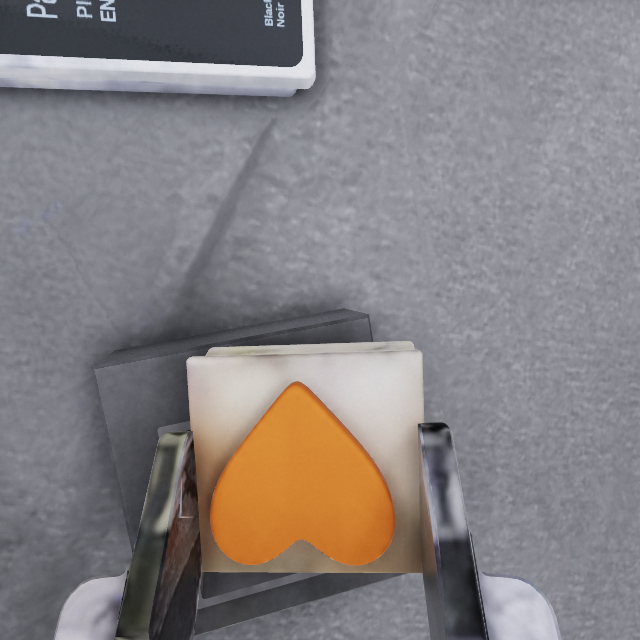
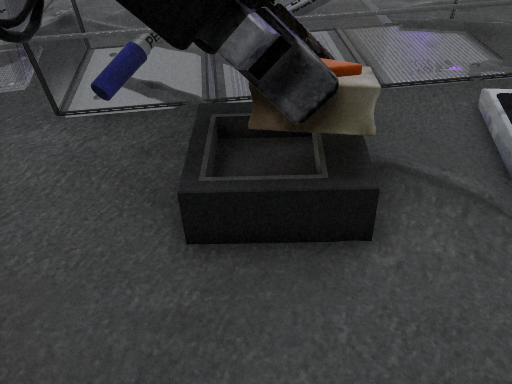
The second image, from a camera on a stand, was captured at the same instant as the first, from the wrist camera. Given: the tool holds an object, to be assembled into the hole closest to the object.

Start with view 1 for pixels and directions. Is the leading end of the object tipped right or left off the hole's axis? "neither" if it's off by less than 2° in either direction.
right

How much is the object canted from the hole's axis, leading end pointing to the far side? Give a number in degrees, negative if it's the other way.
+6

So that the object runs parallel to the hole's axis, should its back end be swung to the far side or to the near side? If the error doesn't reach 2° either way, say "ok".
far side

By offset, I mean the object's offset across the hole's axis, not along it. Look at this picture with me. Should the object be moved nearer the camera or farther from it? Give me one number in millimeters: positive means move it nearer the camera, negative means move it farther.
-19.5 mm

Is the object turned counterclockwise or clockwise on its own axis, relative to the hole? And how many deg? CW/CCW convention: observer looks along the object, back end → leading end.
clockwise, 7°

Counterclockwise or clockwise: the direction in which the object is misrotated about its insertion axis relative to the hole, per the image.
clockwise

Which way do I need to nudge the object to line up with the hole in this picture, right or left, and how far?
Left, 14.8 mm

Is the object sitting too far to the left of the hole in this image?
No
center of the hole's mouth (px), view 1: [276, 496]
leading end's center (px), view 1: [314, 438]
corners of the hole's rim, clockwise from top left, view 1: [168, 434], [348, 395], [373, 551], [202, 599]
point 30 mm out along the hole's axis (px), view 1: [290, 553]
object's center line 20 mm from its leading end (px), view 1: [305, 469]
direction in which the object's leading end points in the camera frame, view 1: [0.08, -0.07, 0.99]
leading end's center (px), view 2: [312, 117]
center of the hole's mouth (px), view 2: [263, 142]
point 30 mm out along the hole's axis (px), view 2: [261, 83]
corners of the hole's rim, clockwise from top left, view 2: [215, 116], [312, 113], [321, 174], [205, 177]
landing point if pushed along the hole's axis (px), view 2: [311, 155]
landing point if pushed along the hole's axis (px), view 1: [301, 416]

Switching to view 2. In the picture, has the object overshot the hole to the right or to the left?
It has overshot to the right.

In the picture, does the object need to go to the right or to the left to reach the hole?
It needs to go to the left.
